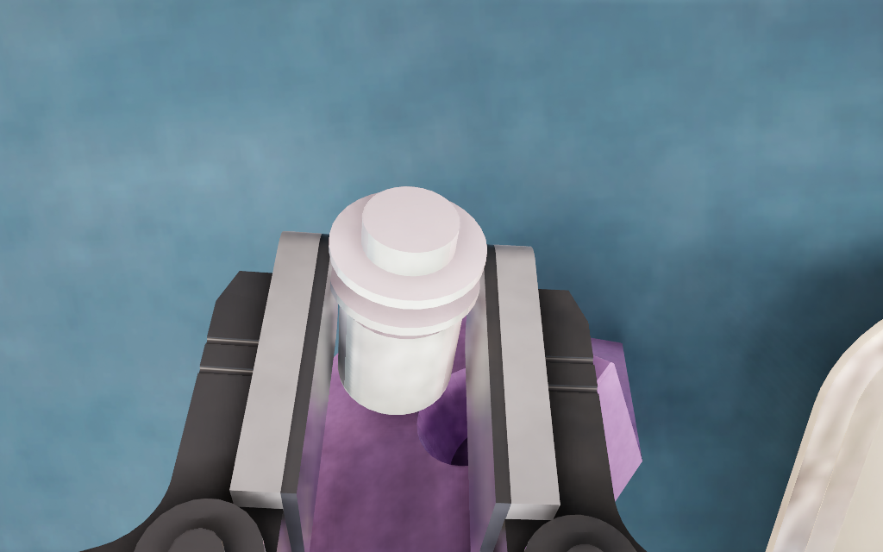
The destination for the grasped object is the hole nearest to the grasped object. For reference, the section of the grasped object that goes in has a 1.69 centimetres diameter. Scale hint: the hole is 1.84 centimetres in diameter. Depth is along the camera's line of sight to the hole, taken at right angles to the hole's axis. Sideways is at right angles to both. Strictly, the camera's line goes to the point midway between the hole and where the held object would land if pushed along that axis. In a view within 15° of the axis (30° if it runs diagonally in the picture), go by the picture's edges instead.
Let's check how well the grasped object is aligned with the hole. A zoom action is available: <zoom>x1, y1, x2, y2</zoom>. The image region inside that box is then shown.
<zoom>200, 130, 620, 550</zoom>
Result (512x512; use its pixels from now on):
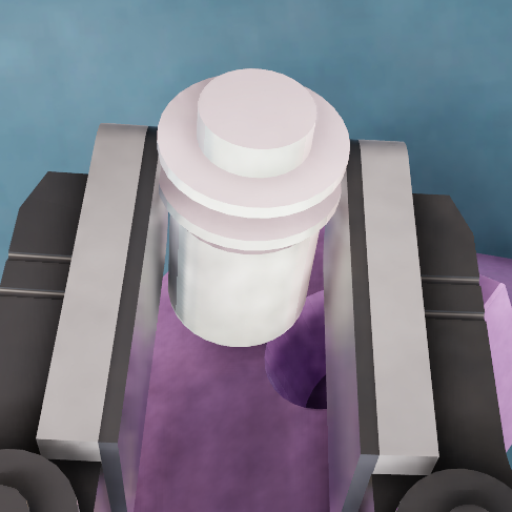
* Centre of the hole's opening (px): (332, 344)
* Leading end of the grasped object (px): (236, 295)
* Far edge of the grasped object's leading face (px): (215, 245)
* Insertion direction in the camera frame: [0.32, 0.68, 0.66]
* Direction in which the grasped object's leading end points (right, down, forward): [-0.11, 0.69, 0.72]
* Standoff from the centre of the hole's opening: 10.0 mm
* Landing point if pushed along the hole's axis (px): (264, 341)
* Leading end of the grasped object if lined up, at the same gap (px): (308, 297)
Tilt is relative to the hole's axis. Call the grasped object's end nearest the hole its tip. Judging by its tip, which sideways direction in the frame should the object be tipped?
Right
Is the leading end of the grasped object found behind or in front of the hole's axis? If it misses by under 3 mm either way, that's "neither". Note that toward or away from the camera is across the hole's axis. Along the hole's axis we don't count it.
Behind
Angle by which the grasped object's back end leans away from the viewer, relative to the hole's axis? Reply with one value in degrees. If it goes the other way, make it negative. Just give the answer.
-13
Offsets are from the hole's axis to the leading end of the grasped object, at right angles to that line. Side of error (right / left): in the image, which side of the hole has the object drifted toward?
Left
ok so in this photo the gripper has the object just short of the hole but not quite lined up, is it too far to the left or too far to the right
too far to the left
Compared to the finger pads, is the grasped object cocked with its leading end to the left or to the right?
Left
